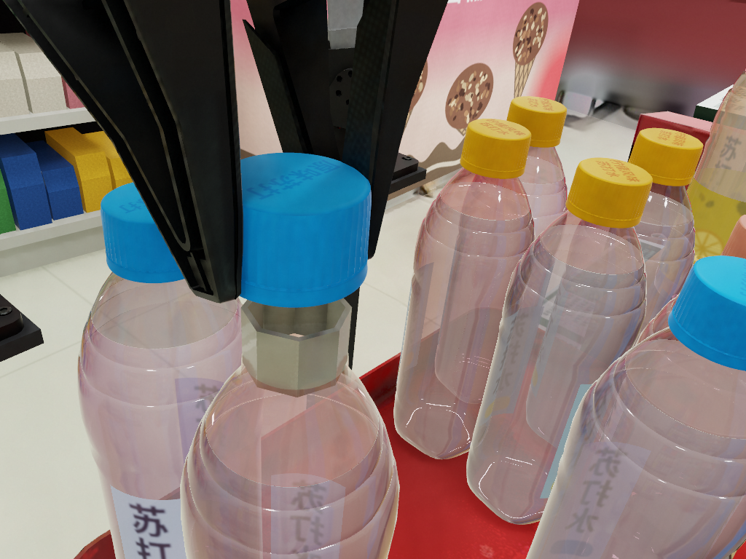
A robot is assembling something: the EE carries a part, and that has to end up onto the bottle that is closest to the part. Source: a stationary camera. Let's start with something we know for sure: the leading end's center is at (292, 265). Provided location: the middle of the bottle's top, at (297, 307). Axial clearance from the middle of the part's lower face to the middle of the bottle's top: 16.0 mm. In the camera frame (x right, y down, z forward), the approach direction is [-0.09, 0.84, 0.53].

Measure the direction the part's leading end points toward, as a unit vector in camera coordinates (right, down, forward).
[-0.09, 0.85, 0.52]

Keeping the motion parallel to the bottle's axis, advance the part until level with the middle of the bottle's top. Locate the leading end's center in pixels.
(291, 326)

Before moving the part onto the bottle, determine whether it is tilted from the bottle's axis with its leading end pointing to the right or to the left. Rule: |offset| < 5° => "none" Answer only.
none

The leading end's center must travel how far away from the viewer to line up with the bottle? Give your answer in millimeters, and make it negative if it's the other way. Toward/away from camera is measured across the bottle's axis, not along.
8

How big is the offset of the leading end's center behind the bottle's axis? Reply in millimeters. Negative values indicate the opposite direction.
-8
